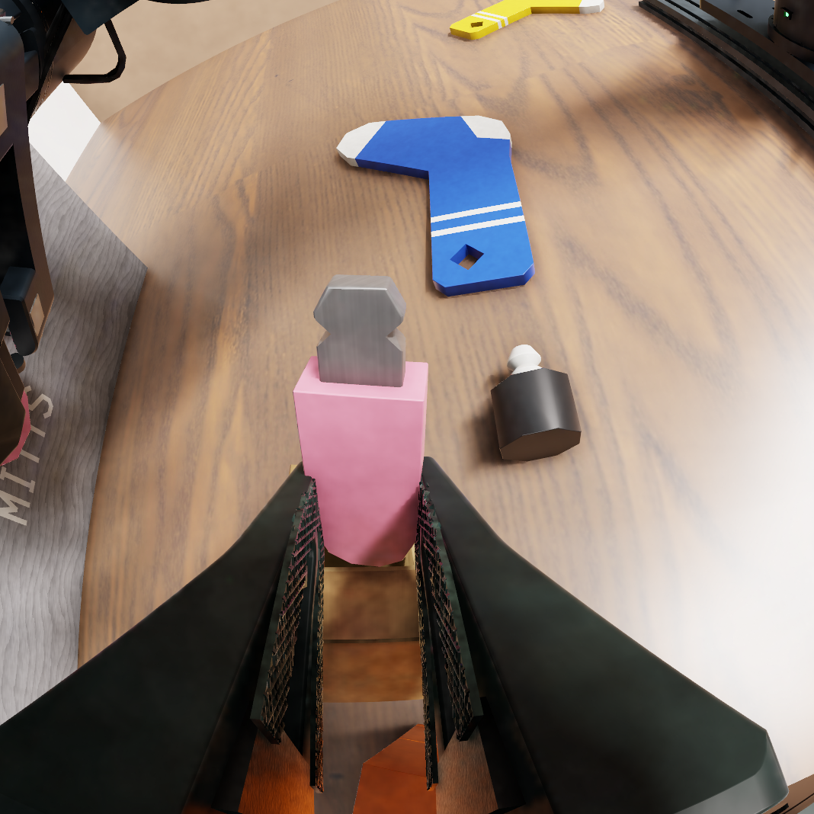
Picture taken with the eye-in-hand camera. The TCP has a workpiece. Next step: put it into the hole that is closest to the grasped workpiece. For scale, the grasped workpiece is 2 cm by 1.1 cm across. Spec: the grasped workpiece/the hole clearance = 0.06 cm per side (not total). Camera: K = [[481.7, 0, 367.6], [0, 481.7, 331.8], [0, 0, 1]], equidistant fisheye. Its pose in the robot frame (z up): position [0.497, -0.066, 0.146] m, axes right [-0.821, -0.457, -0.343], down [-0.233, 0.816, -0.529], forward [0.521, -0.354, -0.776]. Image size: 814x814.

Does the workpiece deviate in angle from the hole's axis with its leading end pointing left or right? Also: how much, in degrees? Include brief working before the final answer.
Leading end at (369, 545)
50 mm back along its center line: (361, 336)
If it were straight, that would be at (378, 323)
The difference has a component of 16.8 px left
At about 6.49 px/mm, that's 16.8 / 6.49 = 2.6 mm
Its back end leans asin(2.6 / 50) = 3° that way, so its leading end points right
Answer: right, 3 degrees
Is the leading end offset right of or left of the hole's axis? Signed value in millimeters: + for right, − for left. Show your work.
Leading end at (369, 545), hole at (366, 547)
Gap along the axis ≈ 8.5 mm
Pushed straight in, it lands at (368, 570)
Its miss has a component of 3.3 px right
Scale that way ≈ 4.39 px/mm
Offset = 3.3 / 4.39 = 0.8 mm
Answer: 0.8
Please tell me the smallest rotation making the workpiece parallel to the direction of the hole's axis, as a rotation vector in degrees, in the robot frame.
[6, 0, 0]
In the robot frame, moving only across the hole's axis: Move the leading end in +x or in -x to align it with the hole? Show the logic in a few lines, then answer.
Move right ≈ -0.7 mm, along [-0.84, -0.42, -0.35]
Move away from the camera ≈ 7.0 mm, along [0.55, -0.65, -0.53]
x: -0.7 × -0.84 + 7.0 × 0.55 = 4.4 mm
Answer: +x
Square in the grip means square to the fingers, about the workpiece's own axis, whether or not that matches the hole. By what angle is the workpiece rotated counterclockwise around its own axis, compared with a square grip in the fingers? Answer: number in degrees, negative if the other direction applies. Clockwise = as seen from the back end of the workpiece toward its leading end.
-10
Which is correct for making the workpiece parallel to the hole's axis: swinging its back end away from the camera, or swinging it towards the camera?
away
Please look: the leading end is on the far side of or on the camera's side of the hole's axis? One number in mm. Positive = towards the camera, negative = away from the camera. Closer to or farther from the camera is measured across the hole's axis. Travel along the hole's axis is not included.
7.0
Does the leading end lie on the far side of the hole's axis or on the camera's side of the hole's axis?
camera's side
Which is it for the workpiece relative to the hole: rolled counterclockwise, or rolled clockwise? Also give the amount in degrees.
clockwise, 12 degrees
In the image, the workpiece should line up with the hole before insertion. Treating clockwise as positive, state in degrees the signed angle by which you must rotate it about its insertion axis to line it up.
-12°
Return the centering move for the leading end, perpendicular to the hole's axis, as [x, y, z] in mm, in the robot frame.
[4.5, -4.2, -3.5]
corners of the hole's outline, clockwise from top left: (321, 530), (408, 529), (414, 565), (320, 567)
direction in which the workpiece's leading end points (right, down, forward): [0.03, 0.89, 0.46]
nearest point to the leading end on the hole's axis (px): (367, 522)
